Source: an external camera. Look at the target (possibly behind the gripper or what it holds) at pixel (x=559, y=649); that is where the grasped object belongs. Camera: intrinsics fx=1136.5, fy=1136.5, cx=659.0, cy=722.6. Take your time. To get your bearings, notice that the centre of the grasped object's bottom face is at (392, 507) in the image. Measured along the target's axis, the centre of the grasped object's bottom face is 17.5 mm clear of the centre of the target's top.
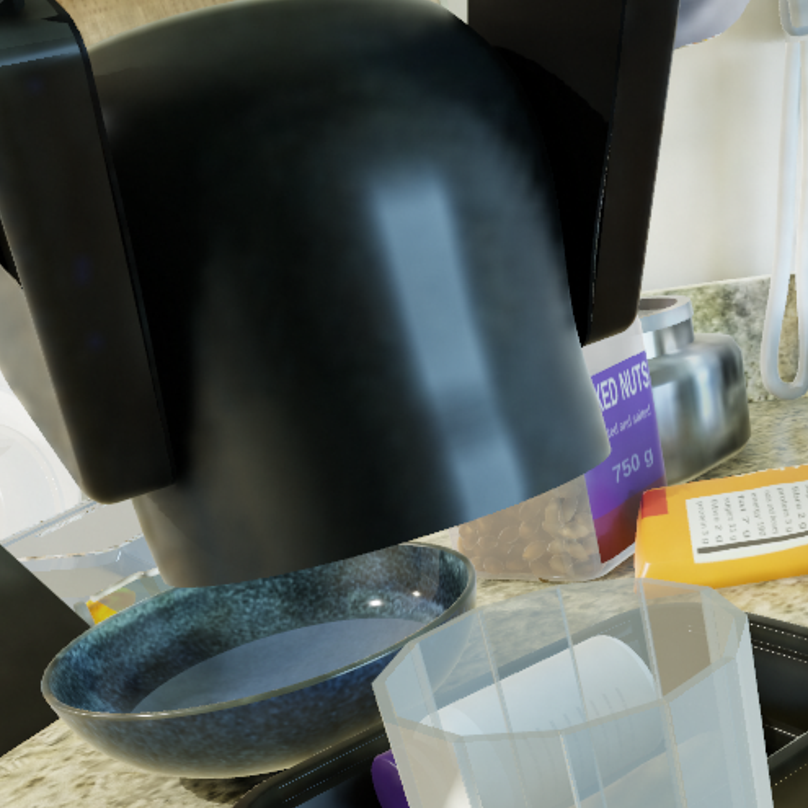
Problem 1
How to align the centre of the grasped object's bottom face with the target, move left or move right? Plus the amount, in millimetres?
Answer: right, 13 mm
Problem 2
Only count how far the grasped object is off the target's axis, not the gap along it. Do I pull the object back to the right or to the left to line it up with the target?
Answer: right
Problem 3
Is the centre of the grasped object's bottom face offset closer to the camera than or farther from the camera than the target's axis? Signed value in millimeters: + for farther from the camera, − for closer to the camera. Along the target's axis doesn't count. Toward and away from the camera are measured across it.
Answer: 5
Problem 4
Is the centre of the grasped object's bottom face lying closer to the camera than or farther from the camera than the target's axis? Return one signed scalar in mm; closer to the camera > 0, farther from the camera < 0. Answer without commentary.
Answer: -5
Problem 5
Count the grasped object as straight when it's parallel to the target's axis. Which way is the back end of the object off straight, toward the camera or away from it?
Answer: Away from the camera, by 6°.
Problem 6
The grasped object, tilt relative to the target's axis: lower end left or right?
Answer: right
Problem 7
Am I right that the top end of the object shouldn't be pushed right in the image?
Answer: No
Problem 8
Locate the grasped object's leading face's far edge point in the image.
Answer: (397, 479)
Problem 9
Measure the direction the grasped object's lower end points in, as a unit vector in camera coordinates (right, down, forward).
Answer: [0.24, 0.90, 0.36]
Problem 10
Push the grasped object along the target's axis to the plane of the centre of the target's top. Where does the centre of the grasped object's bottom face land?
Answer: (435, 661)
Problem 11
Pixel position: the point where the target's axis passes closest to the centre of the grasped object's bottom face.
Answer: (524, 491)
